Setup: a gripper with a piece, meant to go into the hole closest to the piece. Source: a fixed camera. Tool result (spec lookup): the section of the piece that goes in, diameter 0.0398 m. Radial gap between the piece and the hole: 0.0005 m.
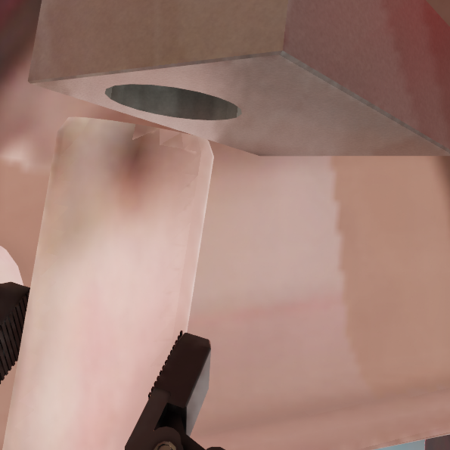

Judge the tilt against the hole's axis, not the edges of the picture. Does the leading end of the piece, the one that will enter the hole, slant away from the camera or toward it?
toward

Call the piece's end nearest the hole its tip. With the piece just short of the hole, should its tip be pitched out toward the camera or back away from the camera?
Back away from the camera

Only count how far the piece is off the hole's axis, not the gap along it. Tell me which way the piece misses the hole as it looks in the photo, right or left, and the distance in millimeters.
Left, 8.3 millimeters

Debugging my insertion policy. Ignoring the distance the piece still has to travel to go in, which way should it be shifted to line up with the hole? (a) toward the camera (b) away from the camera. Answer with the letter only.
b

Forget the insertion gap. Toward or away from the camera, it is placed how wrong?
Too much toward the camera

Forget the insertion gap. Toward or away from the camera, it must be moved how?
Away from the camera
